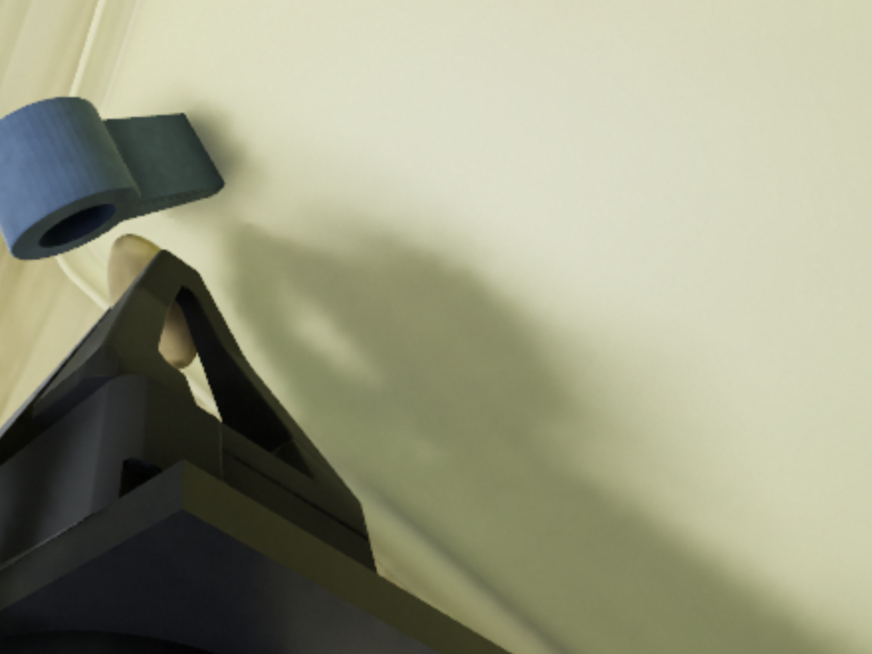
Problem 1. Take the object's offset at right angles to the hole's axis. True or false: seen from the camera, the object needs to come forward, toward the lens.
True

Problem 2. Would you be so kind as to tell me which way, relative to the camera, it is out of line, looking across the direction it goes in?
Away from the camera

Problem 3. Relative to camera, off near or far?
Far

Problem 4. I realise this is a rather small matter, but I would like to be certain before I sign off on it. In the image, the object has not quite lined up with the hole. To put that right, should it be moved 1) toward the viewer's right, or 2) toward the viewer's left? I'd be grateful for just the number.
2

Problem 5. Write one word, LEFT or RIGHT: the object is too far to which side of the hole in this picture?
RIGHT

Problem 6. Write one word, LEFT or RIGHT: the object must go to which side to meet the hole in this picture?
LEFT
